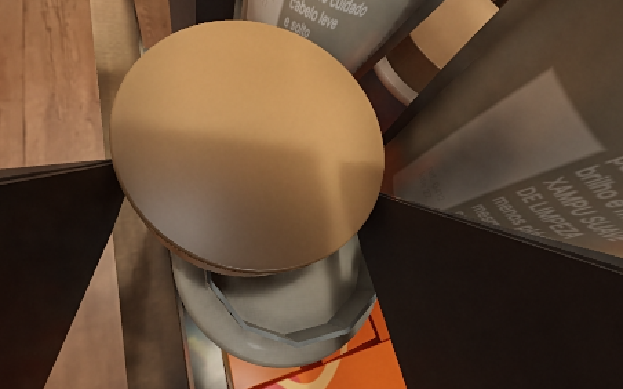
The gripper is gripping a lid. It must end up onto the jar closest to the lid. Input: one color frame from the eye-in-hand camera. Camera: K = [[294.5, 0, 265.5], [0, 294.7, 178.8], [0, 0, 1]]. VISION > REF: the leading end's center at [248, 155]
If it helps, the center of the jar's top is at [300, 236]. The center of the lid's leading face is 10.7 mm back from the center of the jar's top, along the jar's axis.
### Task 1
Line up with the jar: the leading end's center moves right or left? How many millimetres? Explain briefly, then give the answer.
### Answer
Leading end at [248, 155], jar at [300, 236]
Gap along the axis ≈ 10.7 mm
Pushed straight on, it lands at [244, 167]
Its miss has a component of 55.6 px left
Scale that way ≈ 2.7 px/mm
Offset = 55.6 / 2.7 = 20.6 mm
Answer: right, 20.6 mm
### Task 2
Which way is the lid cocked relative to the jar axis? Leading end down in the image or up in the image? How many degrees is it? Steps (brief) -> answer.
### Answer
Leading end at [248, 155]
10 mm back along its center line: [254, 142]
If it were straight, that would be at [254, 143]
The difference has a component of 0.1 px up in the image
At about 2.99 px/mm, that's 0.1 / 2.99 = 0.0 mm
Its back end leans asin(0.0 / 10) = 0° that way
Answer: 0°
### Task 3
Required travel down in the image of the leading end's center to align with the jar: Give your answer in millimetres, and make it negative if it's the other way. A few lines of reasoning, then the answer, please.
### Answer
Leading end at [248, 155], jar at [300, 236]
Gap along the axis ≈ 10.7 mm
Pushed straight on, it lands at [244, 167]
Its miss has a component of 65.9 px up in the image
Scale that way ≈ 2.69 px/mm
Offset = 65.9 / 2.69 = 24.5 mm
Answer: 24.5
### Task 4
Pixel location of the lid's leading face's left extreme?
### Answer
[125, 144]
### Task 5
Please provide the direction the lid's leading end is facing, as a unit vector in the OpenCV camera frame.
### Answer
[-0.23, 0.32, 0.92]
